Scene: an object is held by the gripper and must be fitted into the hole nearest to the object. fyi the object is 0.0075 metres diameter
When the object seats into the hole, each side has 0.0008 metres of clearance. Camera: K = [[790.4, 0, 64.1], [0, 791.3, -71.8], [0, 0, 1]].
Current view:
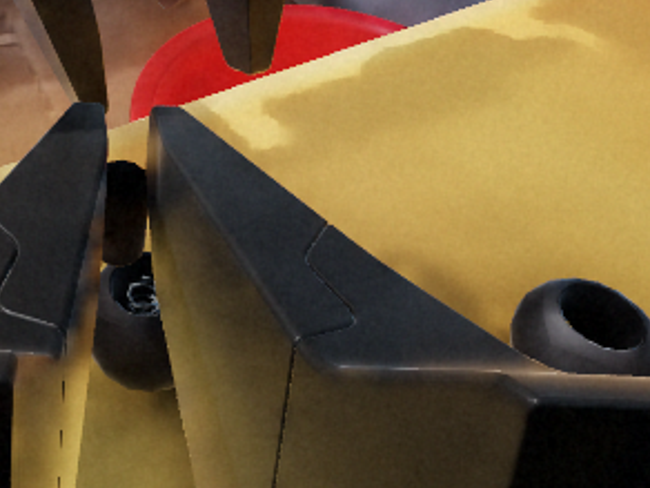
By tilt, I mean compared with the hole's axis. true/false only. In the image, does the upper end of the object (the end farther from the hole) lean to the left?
false

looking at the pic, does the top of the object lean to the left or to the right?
right

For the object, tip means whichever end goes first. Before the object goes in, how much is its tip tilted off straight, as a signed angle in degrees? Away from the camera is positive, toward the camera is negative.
-3°

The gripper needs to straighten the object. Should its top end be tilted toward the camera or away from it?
toward

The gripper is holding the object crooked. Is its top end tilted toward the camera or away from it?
away

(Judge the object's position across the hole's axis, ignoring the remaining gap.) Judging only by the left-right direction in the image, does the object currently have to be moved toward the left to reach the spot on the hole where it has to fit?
No

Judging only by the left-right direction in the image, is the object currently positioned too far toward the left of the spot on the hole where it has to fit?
Yes

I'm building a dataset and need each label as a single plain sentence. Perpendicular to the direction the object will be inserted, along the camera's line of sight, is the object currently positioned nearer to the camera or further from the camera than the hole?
It is positioned further from the camera.

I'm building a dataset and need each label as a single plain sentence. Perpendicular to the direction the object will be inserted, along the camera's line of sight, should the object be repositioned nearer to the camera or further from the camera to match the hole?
It should be repositioned nearer to the camera.

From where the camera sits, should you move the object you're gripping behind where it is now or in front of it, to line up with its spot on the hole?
In front
